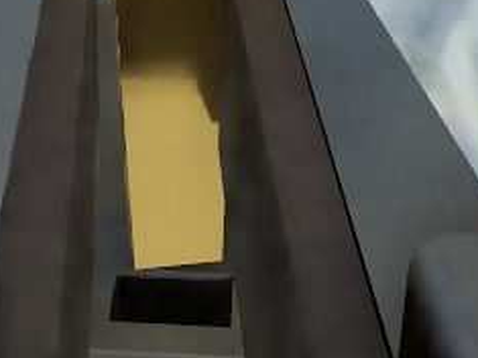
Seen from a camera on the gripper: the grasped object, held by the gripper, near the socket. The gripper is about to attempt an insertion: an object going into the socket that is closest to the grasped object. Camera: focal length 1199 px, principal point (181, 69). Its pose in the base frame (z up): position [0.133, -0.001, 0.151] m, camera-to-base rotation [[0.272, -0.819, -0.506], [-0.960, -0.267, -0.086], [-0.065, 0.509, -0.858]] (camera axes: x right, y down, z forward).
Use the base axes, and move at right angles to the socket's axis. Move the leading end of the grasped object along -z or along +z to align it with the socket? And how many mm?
+z, 4.2 mm
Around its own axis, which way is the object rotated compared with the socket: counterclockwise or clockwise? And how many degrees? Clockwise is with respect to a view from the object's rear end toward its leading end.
Counterclockwise, 14°
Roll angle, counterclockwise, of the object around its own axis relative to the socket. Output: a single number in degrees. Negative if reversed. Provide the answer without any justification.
14
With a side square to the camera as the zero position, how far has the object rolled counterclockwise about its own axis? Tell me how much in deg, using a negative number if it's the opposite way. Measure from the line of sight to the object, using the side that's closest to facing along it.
9
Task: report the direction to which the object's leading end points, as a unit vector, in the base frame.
[-0.95, -0.27, -0.14]
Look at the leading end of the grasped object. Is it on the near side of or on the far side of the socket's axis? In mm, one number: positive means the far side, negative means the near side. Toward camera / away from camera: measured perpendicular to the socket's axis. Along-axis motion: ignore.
4.4
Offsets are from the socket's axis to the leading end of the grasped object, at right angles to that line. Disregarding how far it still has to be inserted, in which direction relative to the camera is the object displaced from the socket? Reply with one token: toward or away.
away
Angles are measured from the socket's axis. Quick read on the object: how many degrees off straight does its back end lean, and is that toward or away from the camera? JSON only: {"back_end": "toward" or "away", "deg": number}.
{"back_end": "away", "deg": 8}
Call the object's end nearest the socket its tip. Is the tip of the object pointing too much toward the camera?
Yes
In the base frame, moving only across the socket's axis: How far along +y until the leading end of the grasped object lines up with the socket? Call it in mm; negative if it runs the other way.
-0.3
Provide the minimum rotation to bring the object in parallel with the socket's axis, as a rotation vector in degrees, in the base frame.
[2, -8, 0]
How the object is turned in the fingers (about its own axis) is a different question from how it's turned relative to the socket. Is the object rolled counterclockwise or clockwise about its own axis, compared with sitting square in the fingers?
Counterclockwise
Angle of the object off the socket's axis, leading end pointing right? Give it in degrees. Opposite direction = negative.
-1
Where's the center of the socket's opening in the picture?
(172, 297)
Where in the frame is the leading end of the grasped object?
(175, 251)
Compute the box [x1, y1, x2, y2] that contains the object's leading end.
[129, 231, 222, 272]
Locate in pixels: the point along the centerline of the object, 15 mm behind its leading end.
(174, 125)
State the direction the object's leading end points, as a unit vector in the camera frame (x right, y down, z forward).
[0.01, 0.78, 0.62]
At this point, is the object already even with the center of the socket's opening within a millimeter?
Yes
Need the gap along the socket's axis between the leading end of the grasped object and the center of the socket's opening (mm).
0.6 mm
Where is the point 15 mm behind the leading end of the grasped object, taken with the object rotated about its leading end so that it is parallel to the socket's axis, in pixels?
(172, 144)
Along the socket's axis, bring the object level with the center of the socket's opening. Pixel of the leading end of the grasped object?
(175, 255)
